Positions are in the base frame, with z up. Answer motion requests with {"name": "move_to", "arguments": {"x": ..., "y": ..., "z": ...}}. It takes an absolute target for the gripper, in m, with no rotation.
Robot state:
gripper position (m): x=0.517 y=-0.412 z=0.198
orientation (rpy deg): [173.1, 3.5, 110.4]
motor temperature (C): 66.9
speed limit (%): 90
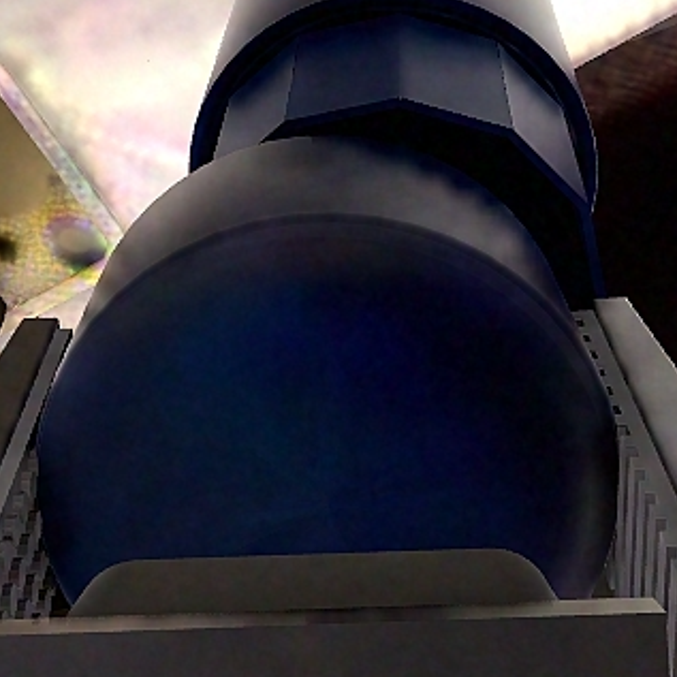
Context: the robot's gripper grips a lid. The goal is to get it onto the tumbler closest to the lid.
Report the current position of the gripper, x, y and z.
x=0.517 y=-0.412 z=0.198
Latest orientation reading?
[173.1, 3.5, 110.4]
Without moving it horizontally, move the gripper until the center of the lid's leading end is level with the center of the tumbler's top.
{"name": "move_to", "arguments": {"x": 0.517, "y": -0.412, "z": 0.190}}
